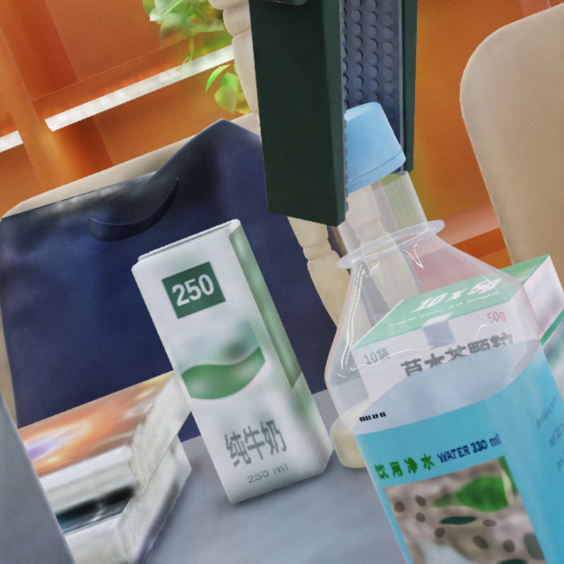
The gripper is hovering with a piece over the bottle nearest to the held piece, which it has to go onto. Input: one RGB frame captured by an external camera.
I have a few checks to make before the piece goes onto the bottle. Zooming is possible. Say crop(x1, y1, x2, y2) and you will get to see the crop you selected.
crop(270, 140, 480, 350)
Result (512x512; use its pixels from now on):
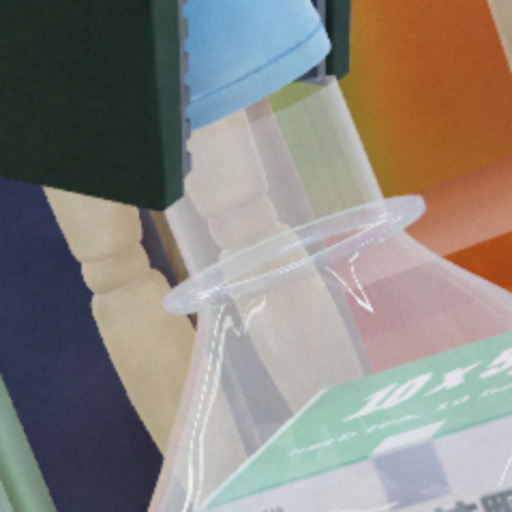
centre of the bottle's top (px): [290, 247]
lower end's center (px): [212, 101]
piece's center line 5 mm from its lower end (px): [195, 63]
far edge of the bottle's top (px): [283, 229]
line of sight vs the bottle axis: 82°
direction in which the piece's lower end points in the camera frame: [0.42, 0.89, 0.18]
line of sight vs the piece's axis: 81°
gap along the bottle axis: 19.5 mm
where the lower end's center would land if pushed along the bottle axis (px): [272, 251]
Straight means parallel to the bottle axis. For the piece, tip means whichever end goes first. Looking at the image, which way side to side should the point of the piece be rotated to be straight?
Left
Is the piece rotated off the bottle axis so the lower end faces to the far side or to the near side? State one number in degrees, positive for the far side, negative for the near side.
+3
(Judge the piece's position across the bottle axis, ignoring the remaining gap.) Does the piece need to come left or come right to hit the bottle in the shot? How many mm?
Right, 2.2 mm
